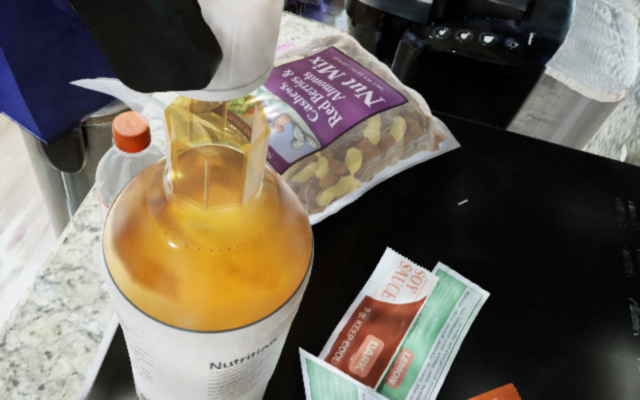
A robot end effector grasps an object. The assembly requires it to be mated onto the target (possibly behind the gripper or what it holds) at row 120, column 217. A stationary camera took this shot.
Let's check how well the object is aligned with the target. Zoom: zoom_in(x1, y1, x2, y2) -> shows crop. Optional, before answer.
zoom_in(100, 0, 380, 280)
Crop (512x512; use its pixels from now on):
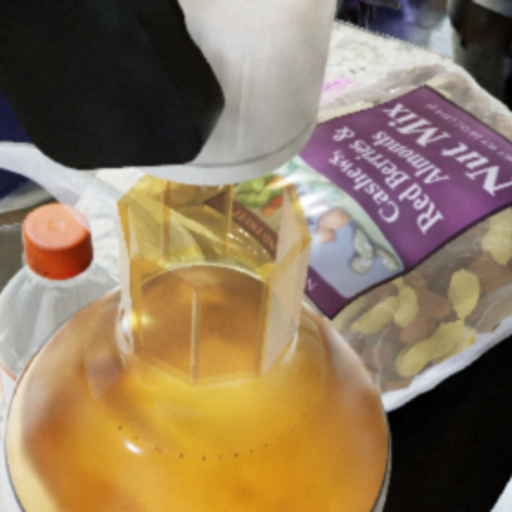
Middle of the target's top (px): (215, 219)
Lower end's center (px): (198, 93)
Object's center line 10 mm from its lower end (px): (202, 29)
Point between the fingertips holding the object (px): (215, 64)
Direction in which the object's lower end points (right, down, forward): [-0.20, 0.54, 0.82]
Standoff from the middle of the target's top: 13.7 mm
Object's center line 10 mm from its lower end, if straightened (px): (201, 27)
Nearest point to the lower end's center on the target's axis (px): (220, 142)
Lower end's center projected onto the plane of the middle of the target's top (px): (195, 171)

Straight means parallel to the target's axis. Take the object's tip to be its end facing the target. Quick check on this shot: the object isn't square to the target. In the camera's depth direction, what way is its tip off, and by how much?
Away from the camera, 3°

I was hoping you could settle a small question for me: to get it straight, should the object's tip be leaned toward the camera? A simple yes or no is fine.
Yes

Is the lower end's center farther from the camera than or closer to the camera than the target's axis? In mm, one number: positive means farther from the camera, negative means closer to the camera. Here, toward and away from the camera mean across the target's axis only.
8.5

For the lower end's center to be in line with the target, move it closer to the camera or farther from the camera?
Closer

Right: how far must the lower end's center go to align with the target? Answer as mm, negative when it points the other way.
2.9

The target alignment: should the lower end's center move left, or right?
Right

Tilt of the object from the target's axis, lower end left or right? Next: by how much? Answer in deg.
Left, 1 degree
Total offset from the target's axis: 9.0 mm
